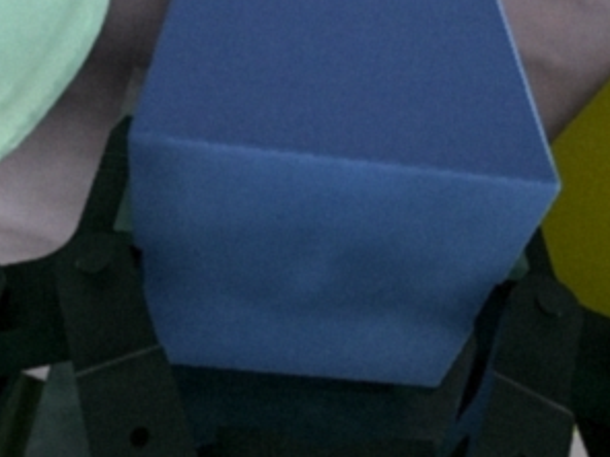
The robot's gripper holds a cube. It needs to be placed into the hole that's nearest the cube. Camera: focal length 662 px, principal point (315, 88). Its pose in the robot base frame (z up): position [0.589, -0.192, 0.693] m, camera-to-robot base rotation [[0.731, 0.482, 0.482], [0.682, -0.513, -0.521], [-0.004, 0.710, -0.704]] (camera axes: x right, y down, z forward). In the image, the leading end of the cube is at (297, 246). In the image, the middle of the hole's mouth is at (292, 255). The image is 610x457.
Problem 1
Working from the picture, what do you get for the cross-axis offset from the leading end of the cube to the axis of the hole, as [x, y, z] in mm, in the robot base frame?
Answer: [-0.6, -0.4, -0.5]
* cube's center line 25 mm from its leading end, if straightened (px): (309, 190)
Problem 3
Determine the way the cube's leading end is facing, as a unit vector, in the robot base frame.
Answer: [0.56, -0.82, 0.06]
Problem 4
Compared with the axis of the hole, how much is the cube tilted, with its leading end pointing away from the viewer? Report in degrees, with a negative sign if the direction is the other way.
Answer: -3
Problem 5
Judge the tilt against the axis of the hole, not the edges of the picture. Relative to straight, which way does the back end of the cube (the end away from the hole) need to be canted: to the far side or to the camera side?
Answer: Camera side
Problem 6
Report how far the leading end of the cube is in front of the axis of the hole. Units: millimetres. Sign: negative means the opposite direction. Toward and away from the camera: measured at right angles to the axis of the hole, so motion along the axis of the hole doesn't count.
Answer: 0
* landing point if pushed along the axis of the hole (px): (295, 257)
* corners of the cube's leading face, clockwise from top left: (188, 137), (411, 163), (438, 389), (137, 362)
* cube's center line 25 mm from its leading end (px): (311, 185)
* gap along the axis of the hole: 5 mm
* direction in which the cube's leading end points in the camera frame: [-0.15, 0.74, 0.66]
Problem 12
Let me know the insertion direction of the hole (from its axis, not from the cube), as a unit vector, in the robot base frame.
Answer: [0.58, -0.81, 0.00]
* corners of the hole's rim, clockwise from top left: (180, 144), (405, 163), (434, 396), (137, 381)
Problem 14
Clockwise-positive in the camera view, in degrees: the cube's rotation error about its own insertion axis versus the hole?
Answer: 2°
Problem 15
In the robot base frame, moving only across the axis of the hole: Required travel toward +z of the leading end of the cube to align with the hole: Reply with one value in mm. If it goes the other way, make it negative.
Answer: -1
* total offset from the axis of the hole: 1 mm
